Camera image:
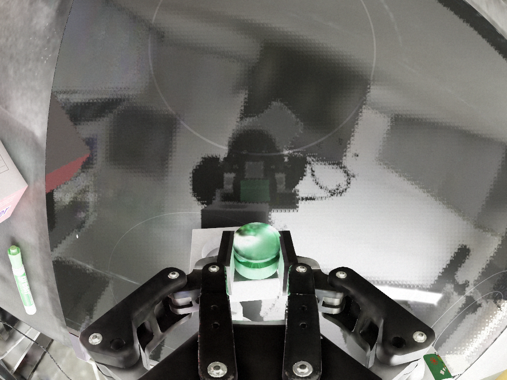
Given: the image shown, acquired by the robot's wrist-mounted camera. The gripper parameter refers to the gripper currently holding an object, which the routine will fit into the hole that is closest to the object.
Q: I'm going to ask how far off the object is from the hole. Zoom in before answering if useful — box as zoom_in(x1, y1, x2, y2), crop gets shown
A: zoom_in(170, 170, 380, 380)
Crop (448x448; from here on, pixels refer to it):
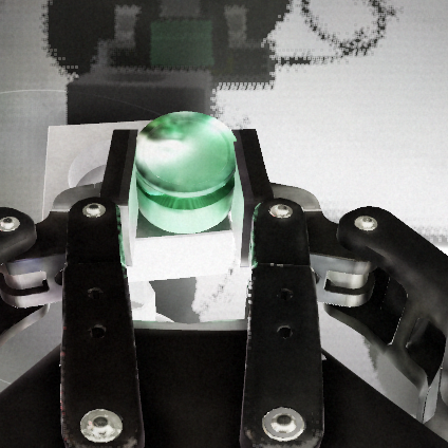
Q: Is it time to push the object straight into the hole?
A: No. Swing the object's back end 3° away from the camera, pivoting on its leading end. Move the object 20.9 mm left and 11.5 mm away from the camera. Then guide it straight in.
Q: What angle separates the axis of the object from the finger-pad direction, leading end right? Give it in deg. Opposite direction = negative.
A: 0
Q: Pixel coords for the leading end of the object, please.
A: (185, 191)
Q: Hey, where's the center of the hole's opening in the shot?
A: (117, 174)
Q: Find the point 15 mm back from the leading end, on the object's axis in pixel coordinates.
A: (185, 160)
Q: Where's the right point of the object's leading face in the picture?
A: (235, 187)
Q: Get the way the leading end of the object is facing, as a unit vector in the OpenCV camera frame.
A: [0.01, 0.77, 0.63]
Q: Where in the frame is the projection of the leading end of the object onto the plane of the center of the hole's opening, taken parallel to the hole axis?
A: (184, 200)
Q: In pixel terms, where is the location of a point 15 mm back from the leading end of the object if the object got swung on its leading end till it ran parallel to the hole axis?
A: (186, 158)
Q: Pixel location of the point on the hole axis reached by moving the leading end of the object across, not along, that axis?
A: (116, 165)
